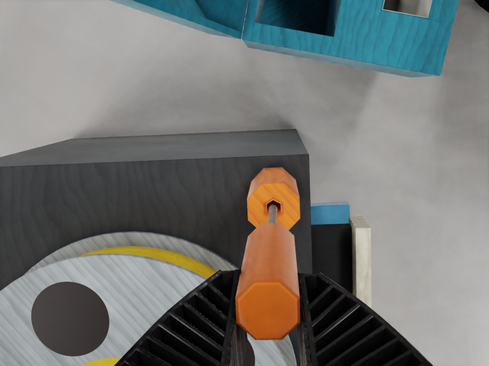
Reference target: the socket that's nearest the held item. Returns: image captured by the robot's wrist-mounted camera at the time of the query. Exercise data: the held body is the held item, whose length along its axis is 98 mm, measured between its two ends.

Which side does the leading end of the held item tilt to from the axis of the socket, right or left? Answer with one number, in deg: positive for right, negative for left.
1
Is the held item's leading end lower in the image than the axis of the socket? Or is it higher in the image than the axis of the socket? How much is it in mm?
3.5 mm higher
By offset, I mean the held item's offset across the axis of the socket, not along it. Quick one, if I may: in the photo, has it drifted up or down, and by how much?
Up, 3.5 mm
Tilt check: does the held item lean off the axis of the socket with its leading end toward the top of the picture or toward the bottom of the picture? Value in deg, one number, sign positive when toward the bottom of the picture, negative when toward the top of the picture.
-1
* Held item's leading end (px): (273, 208)
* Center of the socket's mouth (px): (273, 208)
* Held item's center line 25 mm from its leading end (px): (272, 224)
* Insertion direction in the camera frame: [0.05, -0.17, 0.98]
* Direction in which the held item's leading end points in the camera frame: [0.06, -0.19, 0.98]
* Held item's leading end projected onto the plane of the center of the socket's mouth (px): (273, 200)
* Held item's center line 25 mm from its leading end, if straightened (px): (272, 224)
